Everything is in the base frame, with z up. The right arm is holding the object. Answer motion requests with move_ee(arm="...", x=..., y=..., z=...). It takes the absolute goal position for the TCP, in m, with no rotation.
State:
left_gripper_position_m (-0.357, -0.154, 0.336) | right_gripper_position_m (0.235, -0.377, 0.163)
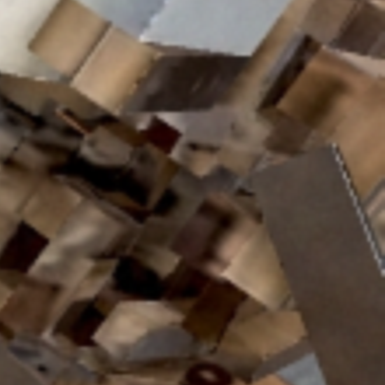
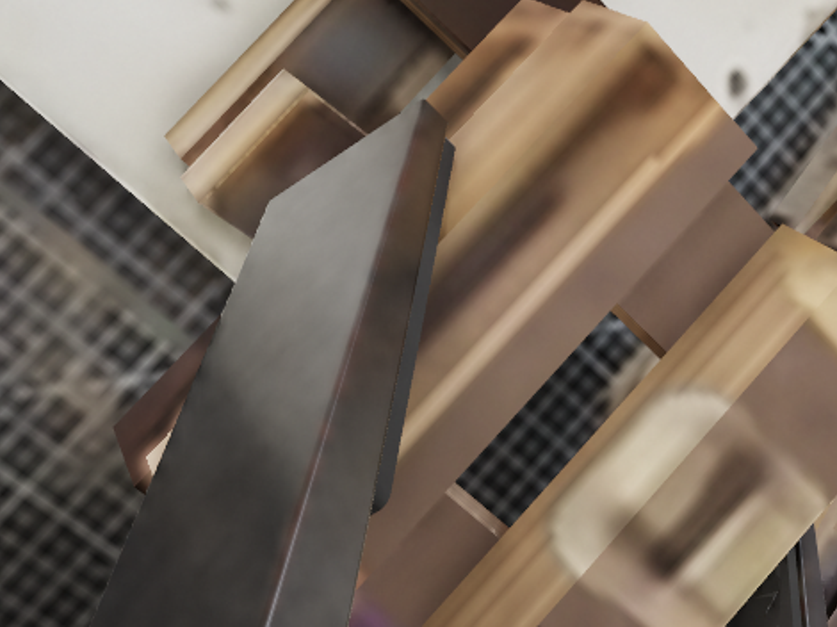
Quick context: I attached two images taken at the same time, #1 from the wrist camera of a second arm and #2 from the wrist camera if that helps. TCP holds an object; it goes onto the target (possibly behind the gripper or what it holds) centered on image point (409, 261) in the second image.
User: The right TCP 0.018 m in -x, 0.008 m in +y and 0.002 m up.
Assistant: move_ee(arm="right", x=0.217, y=-0.369, z=0.165)
